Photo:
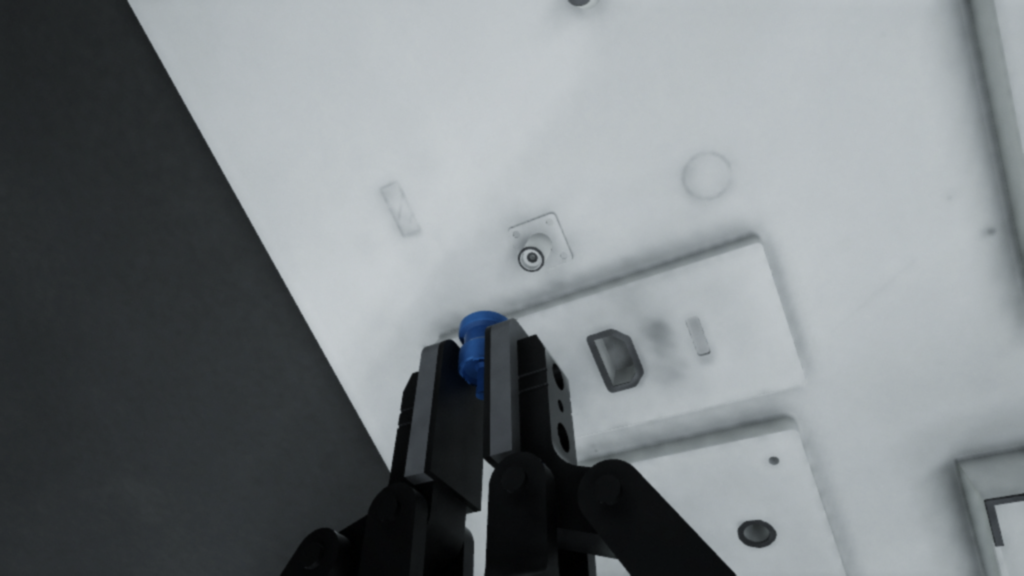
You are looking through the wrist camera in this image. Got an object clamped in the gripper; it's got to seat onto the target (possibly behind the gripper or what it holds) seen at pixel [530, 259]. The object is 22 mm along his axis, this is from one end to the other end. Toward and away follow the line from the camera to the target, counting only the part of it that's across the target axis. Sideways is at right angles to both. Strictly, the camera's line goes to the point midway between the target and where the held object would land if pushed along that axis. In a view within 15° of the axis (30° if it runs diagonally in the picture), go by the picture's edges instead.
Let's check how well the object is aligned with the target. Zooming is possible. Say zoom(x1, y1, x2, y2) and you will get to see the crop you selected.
zoom(360, 180, 630, 450)
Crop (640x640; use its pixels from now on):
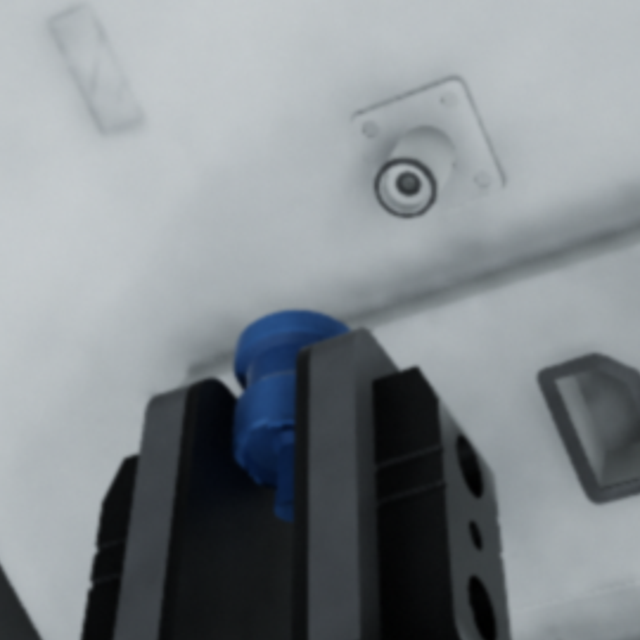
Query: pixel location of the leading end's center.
(298, 350)
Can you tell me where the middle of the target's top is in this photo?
(404, 189)
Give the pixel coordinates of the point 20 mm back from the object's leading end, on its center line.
(291, 495)
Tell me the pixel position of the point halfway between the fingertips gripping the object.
(295, 461)
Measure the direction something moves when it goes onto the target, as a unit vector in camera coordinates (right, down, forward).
[0.23, -0.37, 0.90]
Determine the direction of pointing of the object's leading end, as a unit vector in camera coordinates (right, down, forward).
[0.01, -0.70, 0.71]
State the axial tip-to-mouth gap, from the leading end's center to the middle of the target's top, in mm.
34.6 mm
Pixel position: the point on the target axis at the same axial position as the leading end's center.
(342, 290)
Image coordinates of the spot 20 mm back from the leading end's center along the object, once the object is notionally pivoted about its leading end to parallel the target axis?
(246, 434)
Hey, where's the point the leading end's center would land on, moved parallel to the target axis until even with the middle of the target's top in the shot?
(366, 241)
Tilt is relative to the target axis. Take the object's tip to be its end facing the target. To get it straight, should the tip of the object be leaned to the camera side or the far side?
Lean it 15° to the far side.
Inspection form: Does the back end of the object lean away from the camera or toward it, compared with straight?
The back end leans 15° away from the camera.
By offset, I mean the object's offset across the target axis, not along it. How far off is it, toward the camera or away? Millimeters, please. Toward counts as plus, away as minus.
-9.4 mm
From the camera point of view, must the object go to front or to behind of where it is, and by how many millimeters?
To front, 9.4 mm
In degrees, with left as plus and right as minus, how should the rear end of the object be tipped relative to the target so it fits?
+21°
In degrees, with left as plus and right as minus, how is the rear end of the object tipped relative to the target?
-21°
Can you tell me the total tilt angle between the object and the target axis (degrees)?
26 degrees
